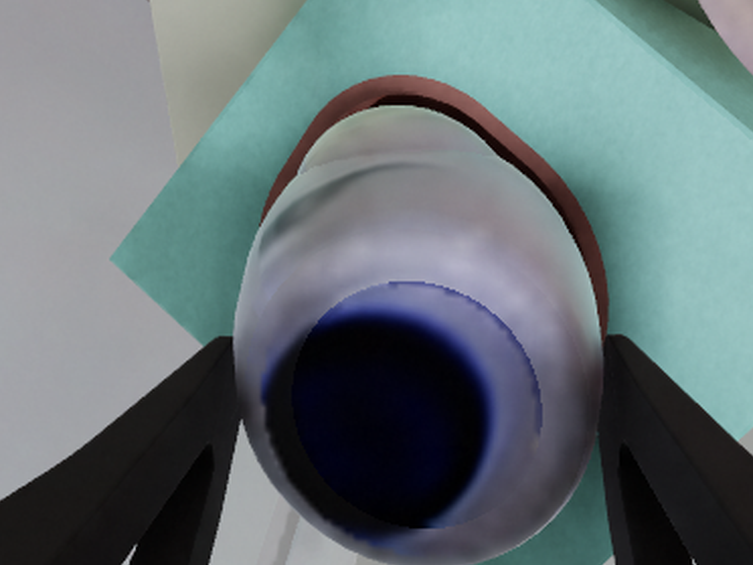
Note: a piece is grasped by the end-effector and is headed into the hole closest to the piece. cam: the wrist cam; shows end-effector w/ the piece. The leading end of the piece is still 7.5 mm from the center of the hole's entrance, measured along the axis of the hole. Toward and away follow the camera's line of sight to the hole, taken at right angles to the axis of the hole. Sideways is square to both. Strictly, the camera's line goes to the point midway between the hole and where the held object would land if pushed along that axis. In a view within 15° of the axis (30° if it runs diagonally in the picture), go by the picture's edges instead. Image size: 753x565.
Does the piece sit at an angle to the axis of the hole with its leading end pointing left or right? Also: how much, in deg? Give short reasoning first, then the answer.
Leading end at (422, 288)
30 mm back along its center line: (419, 359)
If it were straight, that would be at (383, 359)
The difference has a component of 31.6 px right
At about 7.06 px/mm, that's 31.6 / 7.06 = 4.5 mm
Its rear end leans asin(4.5 / 30) = 9° that way, so its leading end points left
So: Left, 9°

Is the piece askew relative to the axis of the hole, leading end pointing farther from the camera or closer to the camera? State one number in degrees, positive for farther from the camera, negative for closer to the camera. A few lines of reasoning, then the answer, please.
Leading end at (422, 288)
30 mm back along its center line: (419, 359)
If it were straight, that would be at (383, 359)
The difference has a component of 16.5 px closer to the camera
At about 6.49 px/mm, that's 16.5 / 6.49 = 2.5 mm
Its rear end leans asin(2.5 / 30) = 5° that way, so its leading end points farther from the camera
So: 5

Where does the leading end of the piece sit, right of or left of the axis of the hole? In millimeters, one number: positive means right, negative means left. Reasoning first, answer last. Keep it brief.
Leading end at (422, 288), hole at (427, 273)
Gap along the axis ≈ 7.5 mm
Pushed straight in, it lands at (430, 275)
Its miss has a component of 3.0 px right
Scale that way ≈ 5.18 px/mm
Offset = 3.0 / 5.18 = 0.6 mm
So: 0.6

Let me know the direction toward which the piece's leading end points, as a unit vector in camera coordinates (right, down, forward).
[0.01, -0.11, 0.99]

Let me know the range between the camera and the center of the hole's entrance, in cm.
14.3 cm

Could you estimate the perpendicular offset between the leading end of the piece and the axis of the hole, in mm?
0.6 mm
